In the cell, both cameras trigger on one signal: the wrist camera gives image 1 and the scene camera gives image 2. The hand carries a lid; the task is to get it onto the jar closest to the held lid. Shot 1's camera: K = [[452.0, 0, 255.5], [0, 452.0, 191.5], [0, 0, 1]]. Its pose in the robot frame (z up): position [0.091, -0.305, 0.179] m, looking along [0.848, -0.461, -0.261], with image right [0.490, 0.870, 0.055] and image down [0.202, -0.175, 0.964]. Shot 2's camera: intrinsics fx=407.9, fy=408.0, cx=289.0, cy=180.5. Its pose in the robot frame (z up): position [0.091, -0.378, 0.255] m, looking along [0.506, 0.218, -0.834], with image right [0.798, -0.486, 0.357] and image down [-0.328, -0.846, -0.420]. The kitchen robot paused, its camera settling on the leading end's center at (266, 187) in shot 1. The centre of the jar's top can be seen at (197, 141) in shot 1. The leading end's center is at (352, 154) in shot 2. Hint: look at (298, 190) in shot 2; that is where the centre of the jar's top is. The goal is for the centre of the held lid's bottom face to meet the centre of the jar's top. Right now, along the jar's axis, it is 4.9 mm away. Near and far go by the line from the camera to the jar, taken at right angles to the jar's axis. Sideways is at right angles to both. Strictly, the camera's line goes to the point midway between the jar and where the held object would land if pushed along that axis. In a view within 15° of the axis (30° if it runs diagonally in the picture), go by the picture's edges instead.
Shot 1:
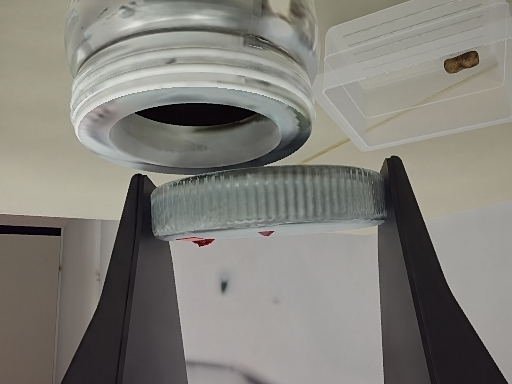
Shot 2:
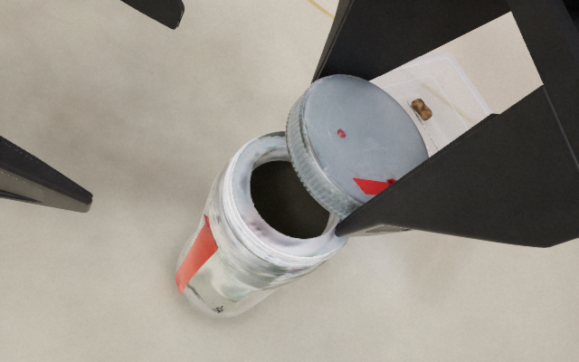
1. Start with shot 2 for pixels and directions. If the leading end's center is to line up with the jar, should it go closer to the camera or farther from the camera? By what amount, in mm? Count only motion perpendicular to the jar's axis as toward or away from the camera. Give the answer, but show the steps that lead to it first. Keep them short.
Shot 2: leading end at (352, 154), jar at (298, 190)
Shot 1: leading end at (266, 187), jar at (197, 141)
Let g be the gap along the axis, d the offset away from shot 2's camera, and s the offset to the right in shot 2
s ≈ 4.4 mm
In shot 2 it looks 21.4 mm out along the axis: 0.55 g + 0.84 d - 0.03 s = 21.4
In shot 1 it looks 10.8 mm out along the axis: 0.93 g + 0.22 d + 0.3 s = 10.8
Solving: g = 4.9 mm, d = 22.4 mm
=> 22.4 mm closer

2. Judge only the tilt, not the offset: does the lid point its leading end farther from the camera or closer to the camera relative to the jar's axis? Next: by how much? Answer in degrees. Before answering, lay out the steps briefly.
If it were straight, the lid would be seen about 42° from end-on
It's seen about 48° from end-on
Its rear end leans 48 - 42 = 6° farther from the camera, so its leading end points closer to the camera
=> 6° closer

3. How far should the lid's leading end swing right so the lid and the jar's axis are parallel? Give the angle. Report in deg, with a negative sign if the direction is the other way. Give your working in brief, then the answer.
Leading end at (352, 154)
10 mm back along its center line: (370, 140)
If it were straight, that would be at (367, 139)
The difference has a component of 2.6 px right
At about 3.12 px/mm, that's 2.6 / 3.12 = 0.8 mm
Its rear end leans asin(0.8 / 10) = 5° that way, so its leading end points left
=> 5
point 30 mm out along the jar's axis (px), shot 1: (201, 298)
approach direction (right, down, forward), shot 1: [-0.06, -0.96, 0.26]
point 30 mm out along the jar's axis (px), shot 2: (341, 143)
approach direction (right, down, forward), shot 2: [-0.36, 0.42, 0.83]
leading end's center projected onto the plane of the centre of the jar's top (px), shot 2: (345, 161)
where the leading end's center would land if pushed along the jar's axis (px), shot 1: (265, 167)

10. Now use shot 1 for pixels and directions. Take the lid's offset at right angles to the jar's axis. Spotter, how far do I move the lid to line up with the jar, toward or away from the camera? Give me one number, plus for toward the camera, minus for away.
+18.0 mm
